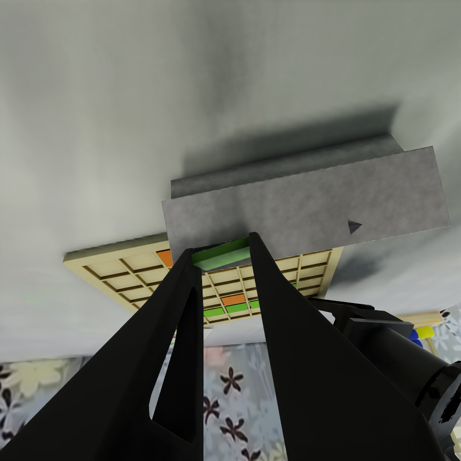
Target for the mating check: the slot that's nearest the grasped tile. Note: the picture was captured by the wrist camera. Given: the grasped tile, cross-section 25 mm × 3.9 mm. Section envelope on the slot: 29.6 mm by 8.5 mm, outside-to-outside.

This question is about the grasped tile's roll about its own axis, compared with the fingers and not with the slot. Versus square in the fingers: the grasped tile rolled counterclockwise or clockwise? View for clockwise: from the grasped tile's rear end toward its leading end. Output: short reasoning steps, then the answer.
Across its leading end, its midline runs from (205, 267) to (255, 251)
Square in the fingers, that would run from (204, 262) to (256, 255)
So it's rolled about 9° counterclockwise
Answer: counterclockwise

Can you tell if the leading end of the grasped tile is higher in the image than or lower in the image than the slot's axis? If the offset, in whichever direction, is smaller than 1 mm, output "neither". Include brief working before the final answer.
Leading end at (230, 259), slot at (217, 252)
Gap along the axis ≈ 1.9 mm
Pushed straight in, it lands at (230, 258)
Its miss has a component of 6.2 px down in the image
Scale that way ≈ 2.11 px/mm
Offset = 6.2 / 2.11 = 2.9 mm
Answer: lower

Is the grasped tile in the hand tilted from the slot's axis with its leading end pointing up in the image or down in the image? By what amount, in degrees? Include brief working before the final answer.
Leading end at (230, 259)
20 mm back along its center line: (222, 252)
If it were straight, that would be at (227, 262)
The difference has a component of 10.4 px up in the image
At about 2.53 px/mm, that's 10.4 / 2.53 = 4.1 mm
Its rear end leans asin(4.1 / 20) = 12° that way, so its leading end points down in the image
Answer: 12 deg down

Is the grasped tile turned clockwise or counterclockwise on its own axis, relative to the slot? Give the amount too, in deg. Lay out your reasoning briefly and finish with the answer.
Across its leading end, its midline runs from (205, 267) to (255, 251)
Matched to the slot, that would run from (204, 264) to (256, 253)
So it's rolled about 7° counterclockwise
Answer: 7 deg counterclockwise

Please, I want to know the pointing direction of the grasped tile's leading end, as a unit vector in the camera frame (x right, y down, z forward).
[0.14, 0.24, 0.96]

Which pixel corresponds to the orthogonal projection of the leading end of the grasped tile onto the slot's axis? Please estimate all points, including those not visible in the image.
(217, 252)
